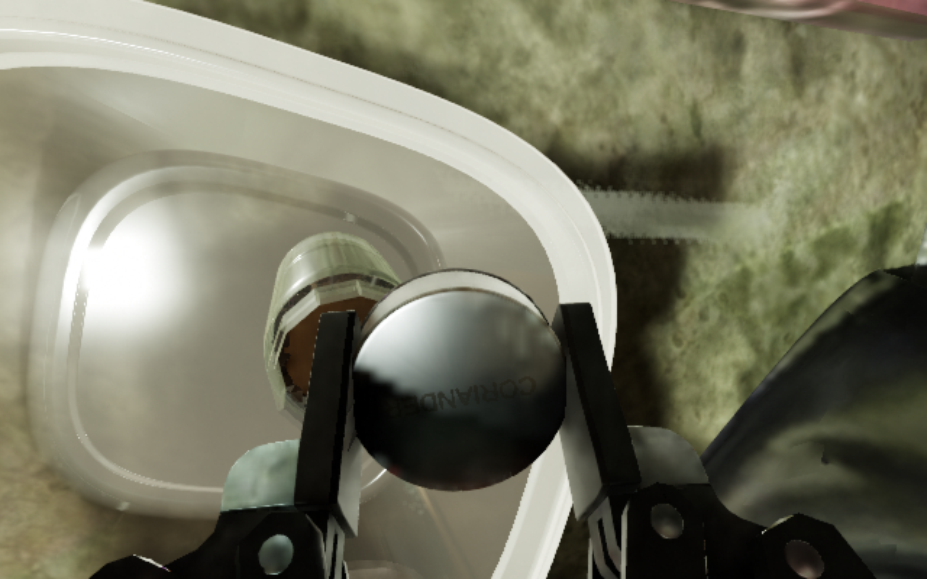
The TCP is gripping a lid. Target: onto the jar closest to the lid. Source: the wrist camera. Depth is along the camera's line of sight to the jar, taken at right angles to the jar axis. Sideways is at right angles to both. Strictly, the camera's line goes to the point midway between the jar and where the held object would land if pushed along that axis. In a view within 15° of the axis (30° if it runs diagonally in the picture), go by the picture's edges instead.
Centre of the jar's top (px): [356, 370]
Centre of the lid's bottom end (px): [455, 366]
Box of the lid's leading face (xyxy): [352, 267, 555, 455]
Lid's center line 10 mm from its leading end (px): [458, 386]
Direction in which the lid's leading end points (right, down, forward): [-0.07, -0.26, 0.96]
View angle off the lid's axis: 24 degrees
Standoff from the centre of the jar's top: 9.6 mm
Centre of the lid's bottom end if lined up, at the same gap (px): [360, 388]
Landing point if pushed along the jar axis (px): [444, 351]
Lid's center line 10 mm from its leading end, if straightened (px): [469, 385]

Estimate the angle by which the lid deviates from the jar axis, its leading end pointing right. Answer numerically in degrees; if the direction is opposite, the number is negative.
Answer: 12

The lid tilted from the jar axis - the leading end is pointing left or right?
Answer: Right
